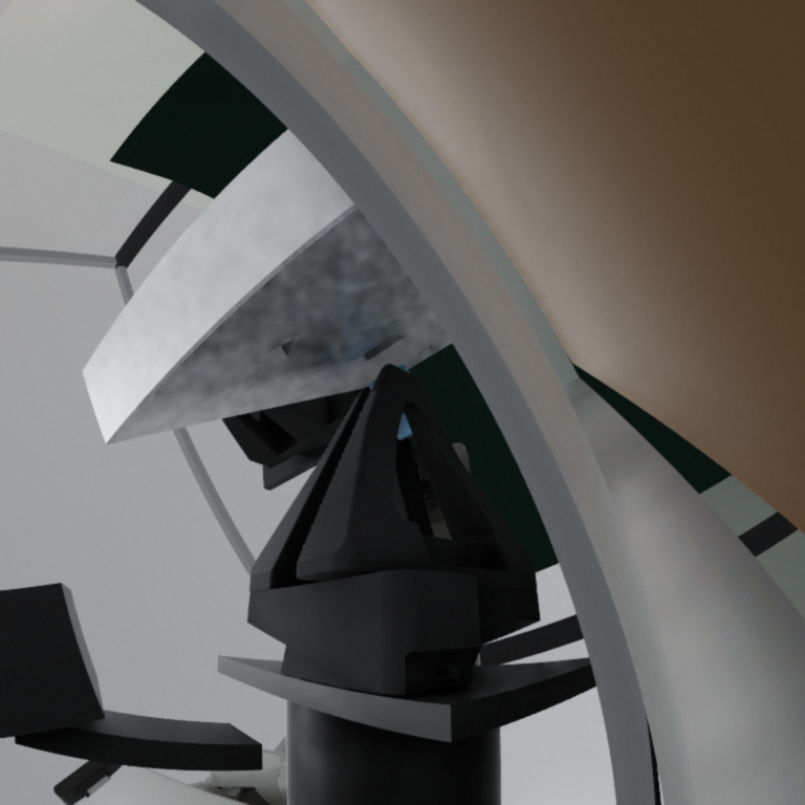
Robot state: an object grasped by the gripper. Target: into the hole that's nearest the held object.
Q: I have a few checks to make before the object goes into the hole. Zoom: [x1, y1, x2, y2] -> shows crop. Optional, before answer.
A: [310, 310, 420, 420]
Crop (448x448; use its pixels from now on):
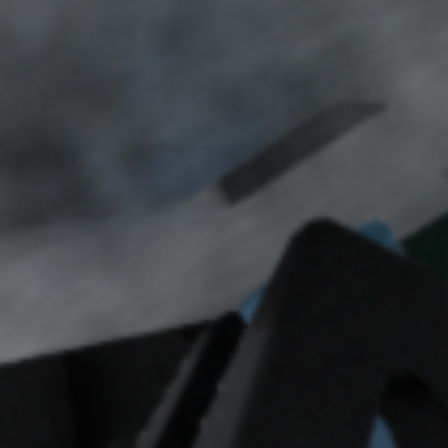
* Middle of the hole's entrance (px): [281, 157]
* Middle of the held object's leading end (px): [304, 259]
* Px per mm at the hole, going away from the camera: 2.3
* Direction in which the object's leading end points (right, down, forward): [-0.48, -0.87, 0.08]
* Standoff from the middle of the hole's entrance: 0.90 cm
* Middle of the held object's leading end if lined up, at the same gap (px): [330, 244]
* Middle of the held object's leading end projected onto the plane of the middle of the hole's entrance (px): [256, 172]
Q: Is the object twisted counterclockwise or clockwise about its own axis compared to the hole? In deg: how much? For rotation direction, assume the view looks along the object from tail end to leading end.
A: 27 degrees counterclockwise
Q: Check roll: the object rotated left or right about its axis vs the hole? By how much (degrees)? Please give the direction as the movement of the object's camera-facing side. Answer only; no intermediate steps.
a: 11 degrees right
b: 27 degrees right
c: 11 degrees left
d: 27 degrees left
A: d
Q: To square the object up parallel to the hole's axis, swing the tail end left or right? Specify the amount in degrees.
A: 0 degrees
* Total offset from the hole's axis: 0.27 cm
